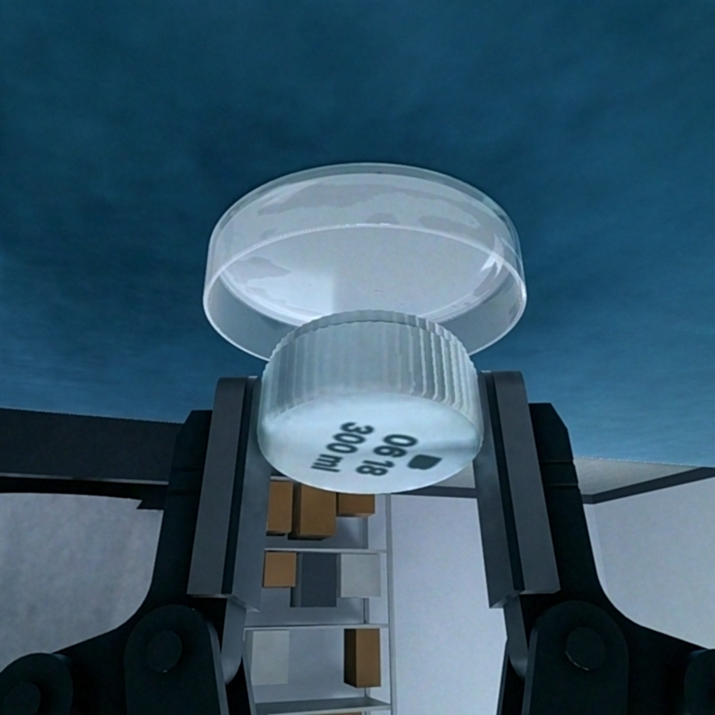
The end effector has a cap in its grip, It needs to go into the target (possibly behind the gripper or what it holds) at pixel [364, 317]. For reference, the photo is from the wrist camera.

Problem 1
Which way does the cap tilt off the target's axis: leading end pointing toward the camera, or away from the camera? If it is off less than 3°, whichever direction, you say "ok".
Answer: away
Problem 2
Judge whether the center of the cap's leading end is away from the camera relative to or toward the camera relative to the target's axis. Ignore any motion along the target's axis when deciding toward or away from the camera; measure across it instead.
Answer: away
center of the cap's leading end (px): [369, 372]
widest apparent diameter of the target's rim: 312 px
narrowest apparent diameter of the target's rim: 145 px
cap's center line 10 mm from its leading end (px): [369, 417]
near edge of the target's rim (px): [362, 226]
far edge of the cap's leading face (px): [369, 421]
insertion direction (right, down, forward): [-0.01, -0.92, 0.39]
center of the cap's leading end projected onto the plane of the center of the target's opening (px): [368, 332]
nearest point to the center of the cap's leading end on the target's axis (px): [365, 359]
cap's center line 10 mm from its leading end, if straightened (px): [369, 421]
